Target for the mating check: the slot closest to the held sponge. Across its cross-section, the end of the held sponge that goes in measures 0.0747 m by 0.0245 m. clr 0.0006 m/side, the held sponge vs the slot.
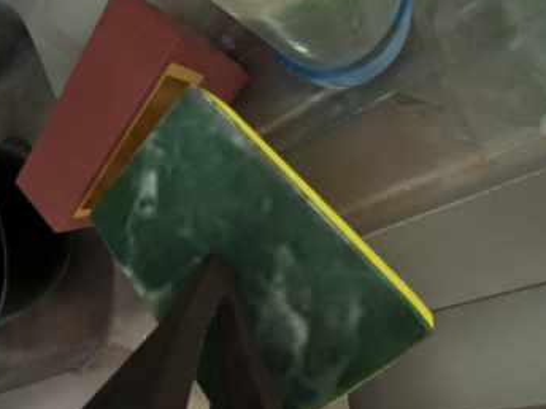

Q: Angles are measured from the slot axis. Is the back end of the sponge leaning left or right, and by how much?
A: Left, 5°
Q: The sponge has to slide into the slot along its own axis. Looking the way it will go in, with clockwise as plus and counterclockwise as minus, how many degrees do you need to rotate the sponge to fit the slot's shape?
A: -4°
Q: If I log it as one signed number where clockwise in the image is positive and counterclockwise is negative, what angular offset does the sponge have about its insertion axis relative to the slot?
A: 4°
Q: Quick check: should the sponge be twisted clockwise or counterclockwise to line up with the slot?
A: counterclockwise
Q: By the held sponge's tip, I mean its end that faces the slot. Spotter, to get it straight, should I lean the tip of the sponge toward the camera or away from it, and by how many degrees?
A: Toward the camera, 5°
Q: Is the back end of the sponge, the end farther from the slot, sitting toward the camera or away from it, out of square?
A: Toward the camera
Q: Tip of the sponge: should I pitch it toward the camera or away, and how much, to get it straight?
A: Toward, 5°
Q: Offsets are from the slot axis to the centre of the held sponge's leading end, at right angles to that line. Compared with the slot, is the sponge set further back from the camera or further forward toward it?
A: Further forward
